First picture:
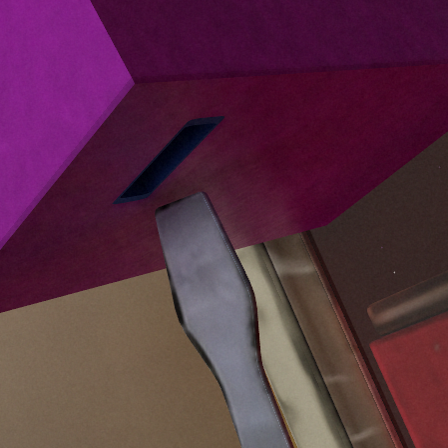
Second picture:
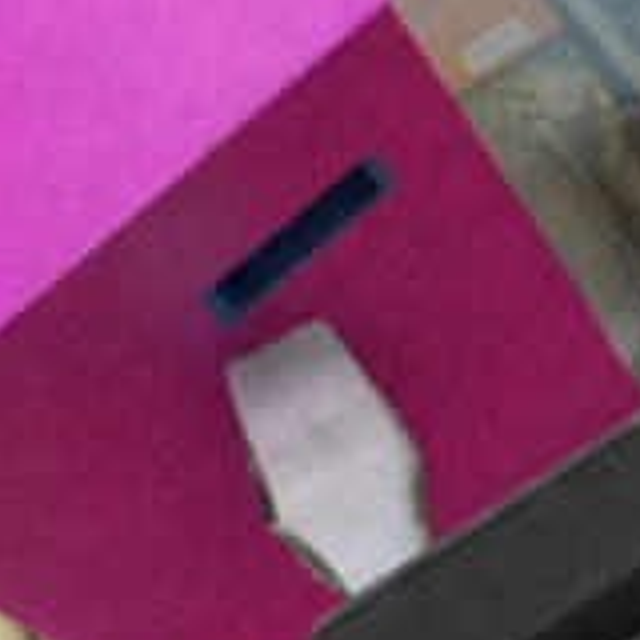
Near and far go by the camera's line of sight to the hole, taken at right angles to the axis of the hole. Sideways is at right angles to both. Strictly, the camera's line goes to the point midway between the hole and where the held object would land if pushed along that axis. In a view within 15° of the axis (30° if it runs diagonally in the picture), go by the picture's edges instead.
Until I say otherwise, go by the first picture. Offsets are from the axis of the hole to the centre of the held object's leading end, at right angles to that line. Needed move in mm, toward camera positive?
9.9 mm

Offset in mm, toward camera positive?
-9.9 mm

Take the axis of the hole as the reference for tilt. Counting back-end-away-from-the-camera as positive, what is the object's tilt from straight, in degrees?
4 degrees

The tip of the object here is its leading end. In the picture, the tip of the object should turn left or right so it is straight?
left

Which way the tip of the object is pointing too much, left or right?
It points too much to the right.

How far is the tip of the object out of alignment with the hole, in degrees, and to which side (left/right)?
8 degrees, right
